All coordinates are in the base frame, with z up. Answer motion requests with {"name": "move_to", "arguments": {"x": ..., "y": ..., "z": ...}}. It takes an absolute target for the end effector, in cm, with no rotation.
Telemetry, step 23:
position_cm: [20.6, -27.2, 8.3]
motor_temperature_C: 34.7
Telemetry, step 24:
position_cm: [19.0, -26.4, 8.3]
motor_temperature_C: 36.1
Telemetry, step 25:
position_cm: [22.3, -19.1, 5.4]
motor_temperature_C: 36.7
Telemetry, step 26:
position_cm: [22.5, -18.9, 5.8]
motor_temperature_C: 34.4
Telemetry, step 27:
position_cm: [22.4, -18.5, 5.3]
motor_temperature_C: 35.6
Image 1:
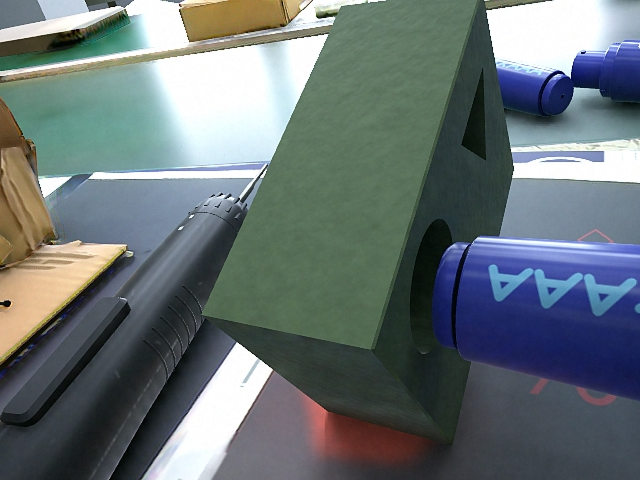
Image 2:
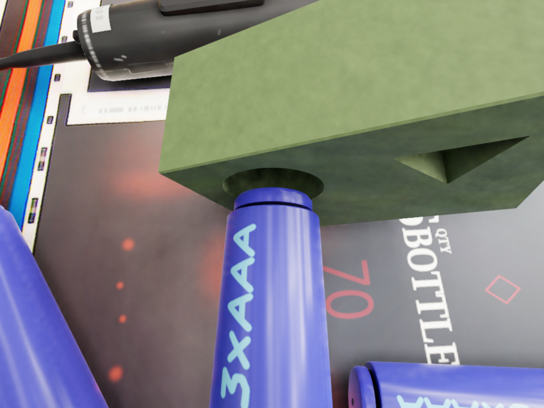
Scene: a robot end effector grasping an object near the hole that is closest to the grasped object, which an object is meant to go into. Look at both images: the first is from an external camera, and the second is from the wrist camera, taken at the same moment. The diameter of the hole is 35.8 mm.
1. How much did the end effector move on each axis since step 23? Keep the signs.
[1.8, 8.7, -3.0]
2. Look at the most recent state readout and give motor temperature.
35.6 C
